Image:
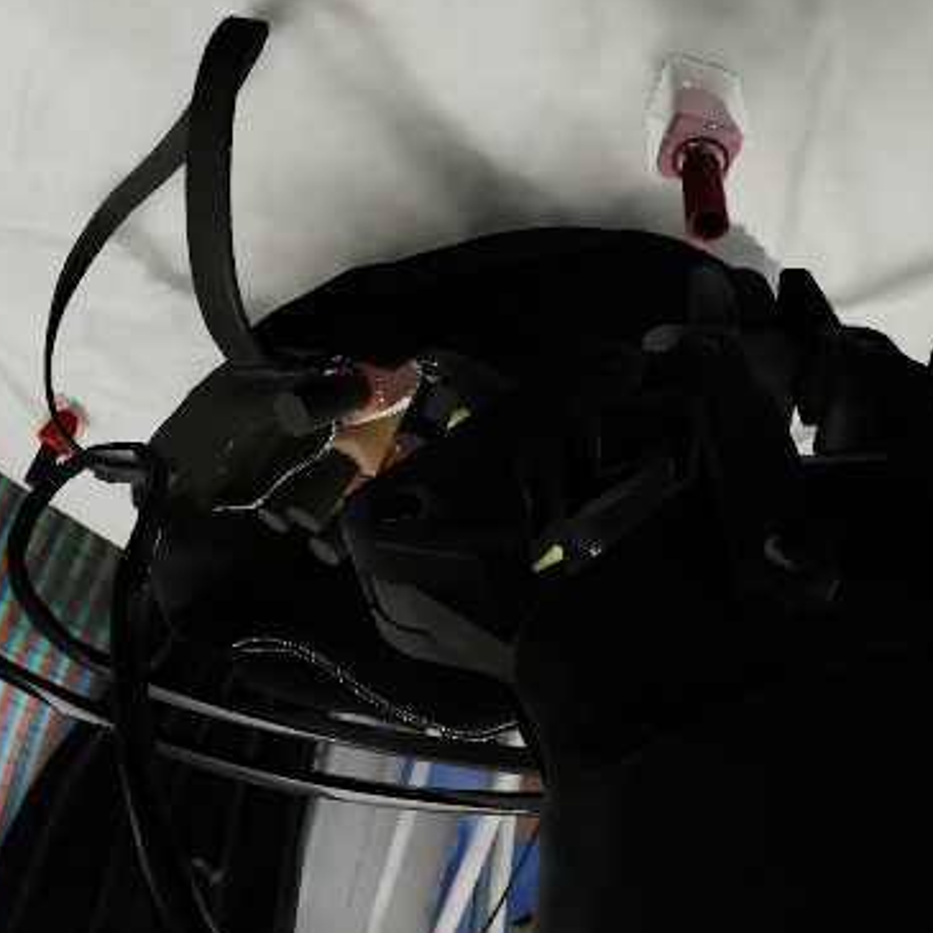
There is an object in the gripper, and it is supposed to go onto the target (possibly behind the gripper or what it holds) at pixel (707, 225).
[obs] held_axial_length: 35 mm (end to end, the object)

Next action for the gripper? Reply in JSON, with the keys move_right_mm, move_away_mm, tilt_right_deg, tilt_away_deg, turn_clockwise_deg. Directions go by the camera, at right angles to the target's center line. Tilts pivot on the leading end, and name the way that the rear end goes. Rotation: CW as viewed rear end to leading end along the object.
{"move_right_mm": -6.1, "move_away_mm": -4.2, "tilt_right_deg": -5, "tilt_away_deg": 20, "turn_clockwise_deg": 0}
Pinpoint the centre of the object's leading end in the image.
(739, 296)
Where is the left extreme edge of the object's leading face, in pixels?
(707, 301)
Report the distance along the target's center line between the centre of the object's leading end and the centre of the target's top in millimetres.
25.0 mm
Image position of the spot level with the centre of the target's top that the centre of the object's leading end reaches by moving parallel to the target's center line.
(730, 234)
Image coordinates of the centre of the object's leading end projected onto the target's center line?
(714, 288)
